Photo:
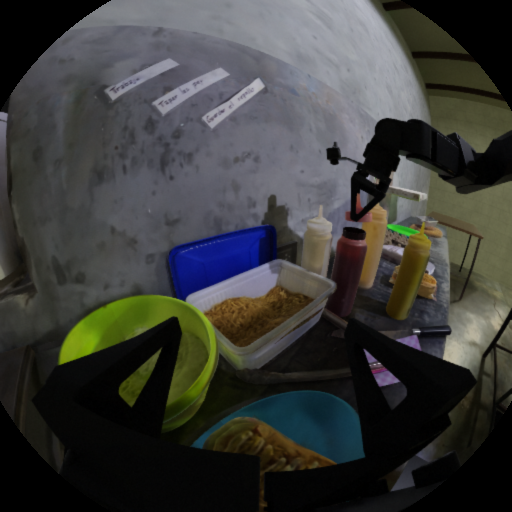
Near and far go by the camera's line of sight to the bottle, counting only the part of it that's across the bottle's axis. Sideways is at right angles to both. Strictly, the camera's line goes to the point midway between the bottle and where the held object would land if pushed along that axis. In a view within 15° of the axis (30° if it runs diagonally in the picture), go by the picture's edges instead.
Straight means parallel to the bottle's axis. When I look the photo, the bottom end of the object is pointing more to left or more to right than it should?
right
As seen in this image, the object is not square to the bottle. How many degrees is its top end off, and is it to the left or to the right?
6 degrees, to the left
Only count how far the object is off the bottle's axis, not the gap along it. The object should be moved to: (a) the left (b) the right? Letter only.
a
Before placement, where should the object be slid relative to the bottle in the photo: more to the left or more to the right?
It should be slid more to the left.
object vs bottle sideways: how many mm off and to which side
5.8 mm, right
